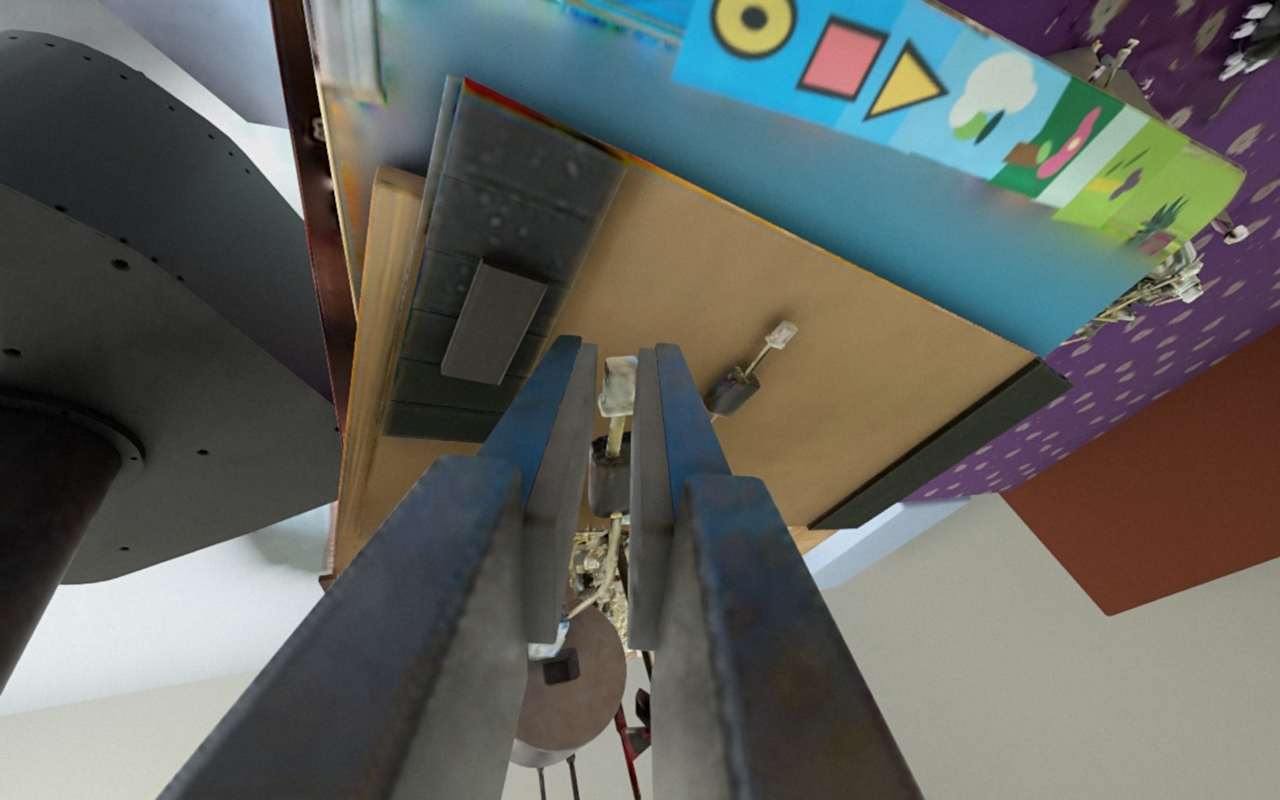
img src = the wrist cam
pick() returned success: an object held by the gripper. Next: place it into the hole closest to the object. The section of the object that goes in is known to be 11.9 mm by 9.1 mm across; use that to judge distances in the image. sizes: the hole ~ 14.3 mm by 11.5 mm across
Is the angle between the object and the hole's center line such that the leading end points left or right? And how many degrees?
3° right
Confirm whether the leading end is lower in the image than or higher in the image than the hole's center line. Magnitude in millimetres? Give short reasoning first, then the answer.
Leading end at [542, 647], hole at [561, 665]
Gap along the axis ≈ 0.6 mm
Pushed straight in, it lands at [542, 647]
Its miss has a component of 16.1 px up in the image
Scale that way ≈ 2.84 px/mm
Offset = 16.1 / 2.84 = 5.7 mm
Answer: 5.7 mm higher
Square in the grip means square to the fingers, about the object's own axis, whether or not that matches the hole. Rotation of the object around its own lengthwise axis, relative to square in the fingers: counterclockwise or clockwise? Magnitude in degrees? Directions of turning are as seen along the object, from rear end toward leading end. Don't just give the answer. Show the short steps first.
Across its leading end, its midline runs from [527, 650] to [557, 644]
Square in the fingers, that would run from [528, 645] to [557, 648]
So it's rolled about 18° counterclockwise
Answer: 18° counterclockwise
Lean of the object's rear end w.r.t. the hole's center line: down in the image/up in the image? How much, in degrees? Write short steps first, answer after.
Leading end at [542, 647]
50 mm back along its center line: [563, 584]
If it were straight, that would be at [569, 598]
The difference has a component of 13.7 px up in the image
At about 3.12 px/mm, that's 13.7 / 3.12 = 4.4 mm
Its rear end leans asin(4.4 / 50) = 5° that way, so its leading end points down in the image
Answer: 5° up
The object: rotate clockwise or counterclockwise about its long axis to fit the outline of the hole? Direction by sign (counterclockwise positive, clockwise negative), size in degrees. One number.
-1
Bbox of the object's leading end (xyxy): [526, 632, 558, 662]
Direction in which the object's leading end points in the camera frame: [-0.27, 0.74, 0.61]
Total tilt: 6°
